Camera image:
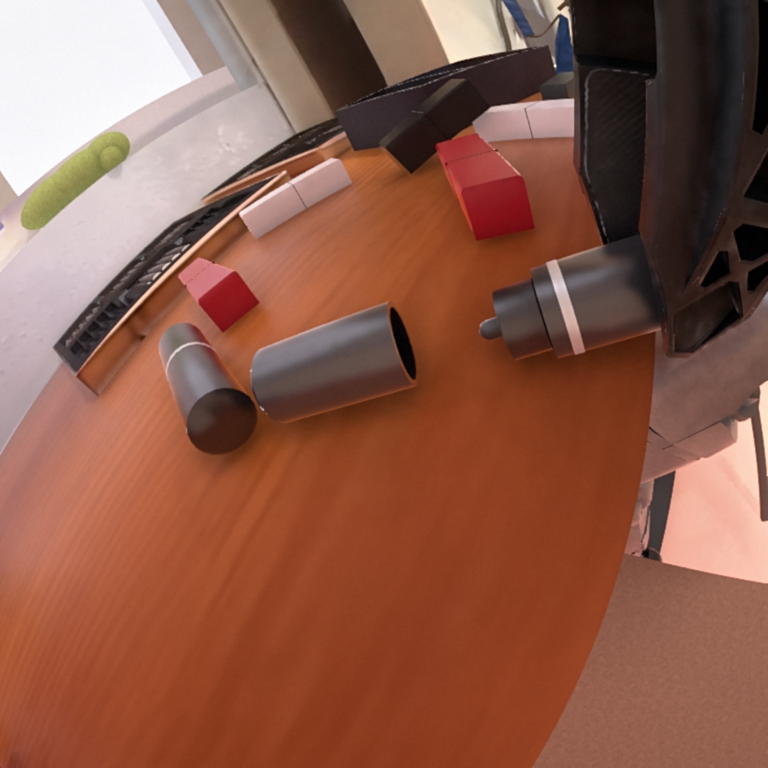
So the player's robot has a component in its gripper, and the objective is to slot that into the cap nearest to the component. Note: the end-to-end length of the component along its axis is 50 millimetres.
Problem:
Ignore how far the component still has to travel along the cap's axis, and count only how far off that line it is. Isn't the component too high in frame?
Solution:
No
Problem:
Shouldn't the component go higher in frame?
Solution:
Yes
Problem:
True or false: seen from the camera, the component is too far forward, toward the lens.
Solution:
False
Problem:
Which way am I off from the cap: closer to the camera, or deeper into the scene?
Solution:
Deeper into the scene.
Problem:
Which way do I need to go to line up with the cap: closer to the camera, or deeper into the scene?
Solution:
Closer to the camera.
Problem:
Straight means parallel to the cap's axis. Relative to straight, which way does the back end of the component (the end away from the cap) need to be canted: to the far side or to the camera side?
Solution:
Far side
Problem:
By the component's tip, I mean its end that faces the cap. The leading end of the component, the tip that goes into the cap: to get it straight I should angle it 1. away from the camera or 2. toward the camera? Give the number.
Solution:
2
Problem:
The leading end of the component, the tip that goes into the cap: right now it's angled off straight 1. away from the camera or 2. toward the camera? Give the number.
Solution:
1
